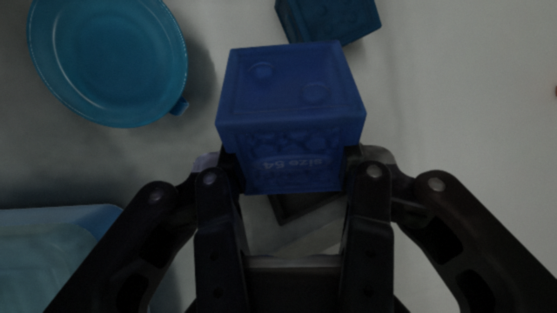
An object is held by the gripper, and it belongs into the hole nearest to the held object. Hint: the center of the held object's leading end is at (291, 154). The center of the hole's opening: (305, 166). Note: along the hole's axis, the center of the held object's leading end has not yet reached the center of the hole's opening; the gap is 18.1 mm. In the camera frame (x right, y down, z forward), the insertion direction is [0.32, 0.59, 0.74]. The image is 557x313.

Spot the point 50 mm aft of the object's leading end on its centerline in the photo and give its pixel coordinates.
(287, 81)
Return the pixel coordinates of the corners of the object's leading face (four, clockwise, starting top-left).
(249, 125), (329, 119), (346, 191), (243, 197)
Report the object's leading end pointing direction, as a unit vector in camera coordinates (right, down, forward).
[0.08, 0.62, 0.78]
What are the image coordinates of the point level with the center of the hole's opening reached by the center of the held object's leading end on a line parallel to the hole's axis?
(299, 171)
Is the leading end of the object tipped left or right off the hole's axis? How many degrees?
Left, 13°
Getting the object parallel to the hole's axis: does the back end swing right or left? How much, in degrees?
Left, 13°
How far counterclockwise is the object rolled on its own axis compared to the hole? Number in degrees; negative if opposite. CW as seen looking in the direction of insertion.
-19
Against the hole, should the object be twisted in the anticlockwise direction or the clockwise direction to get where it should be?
anticlockwise
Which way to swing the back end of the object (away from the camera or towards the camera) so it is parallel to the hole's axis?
Away
